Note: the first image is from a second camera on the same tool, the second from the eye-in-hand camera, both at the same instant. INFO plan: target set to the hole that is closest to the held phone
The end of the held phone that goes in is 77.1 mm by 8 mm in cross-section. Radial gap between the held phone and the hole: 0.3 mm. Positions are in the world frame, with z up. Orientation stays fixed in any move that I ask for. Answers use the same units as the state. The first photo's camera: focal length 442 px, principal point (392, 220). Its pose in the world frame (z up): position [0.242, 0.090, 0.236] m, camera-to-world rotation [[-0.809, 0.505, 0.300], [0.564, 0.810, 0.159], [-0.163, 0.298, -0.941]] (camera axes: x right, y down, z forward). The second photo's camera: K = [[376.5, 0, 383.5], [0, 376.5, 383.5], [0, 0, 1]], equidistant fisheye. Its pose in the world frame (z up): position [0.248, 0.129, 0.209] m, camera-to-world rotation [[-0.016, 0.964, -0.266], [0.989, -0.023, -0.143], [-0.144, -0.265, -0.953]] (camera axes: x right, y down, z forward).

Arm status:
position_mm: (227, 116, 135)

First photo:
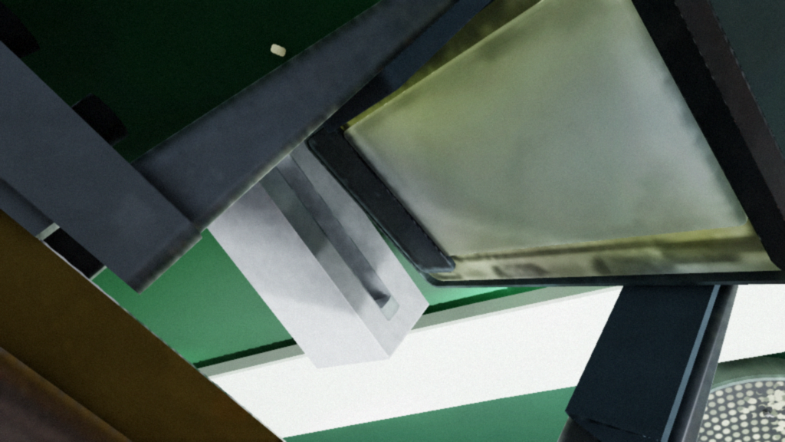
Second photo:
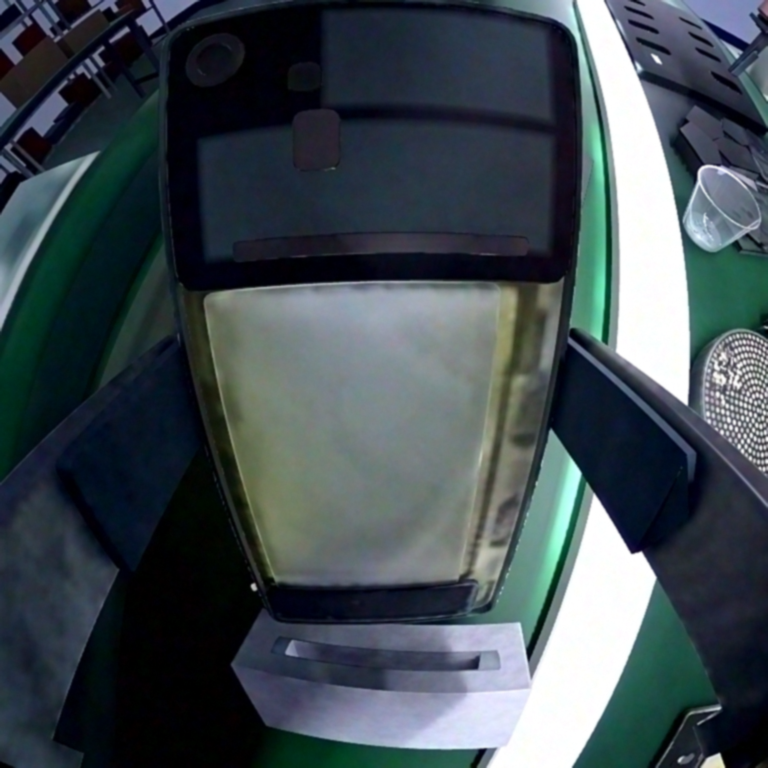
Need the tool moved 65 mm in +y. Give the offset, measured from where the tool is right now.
(0, 65, 0)

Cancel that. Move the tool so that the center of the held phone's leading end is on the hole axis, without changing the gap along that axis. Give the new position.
(227, 114, 136)
